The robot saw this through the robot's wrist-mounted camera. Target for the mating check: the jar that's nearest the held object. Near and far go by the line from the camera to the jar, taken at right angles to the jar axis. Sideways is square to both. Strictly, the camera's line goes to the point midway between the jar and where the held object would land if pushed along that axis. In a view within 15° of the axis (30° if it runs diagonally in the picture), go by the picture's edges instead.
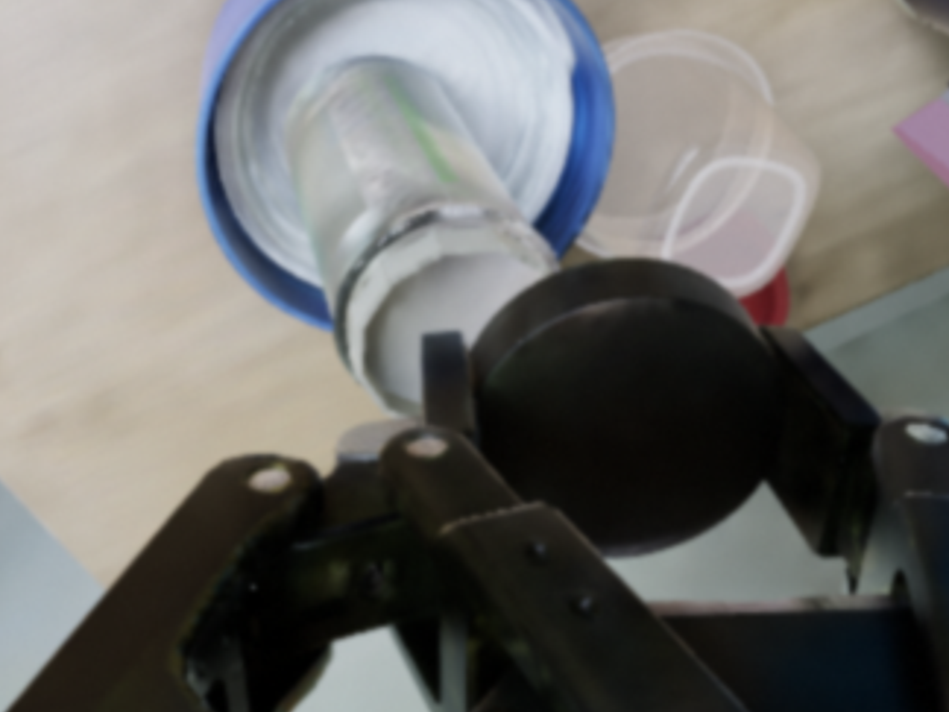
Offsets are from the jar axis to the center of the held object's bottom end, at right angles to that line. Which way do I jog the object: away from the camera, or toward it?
away

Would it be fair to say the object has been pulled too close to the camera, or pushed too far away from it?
pulled

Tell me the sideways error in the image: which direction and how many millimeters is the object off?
Right, 18 mm

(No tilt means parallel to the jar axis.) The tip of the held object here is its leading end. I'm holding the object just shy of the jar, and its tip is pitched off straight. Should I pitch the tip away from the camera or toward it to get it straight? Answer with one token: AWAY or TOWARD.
TOWARD

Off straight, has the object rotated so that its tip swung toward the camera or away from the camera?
Away from the camera

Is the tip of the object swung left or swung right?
It's swung right.

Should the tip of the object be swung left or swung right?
It should be swung left.

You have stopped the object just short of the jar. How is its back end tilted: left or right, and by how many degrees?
Left, 8.6°
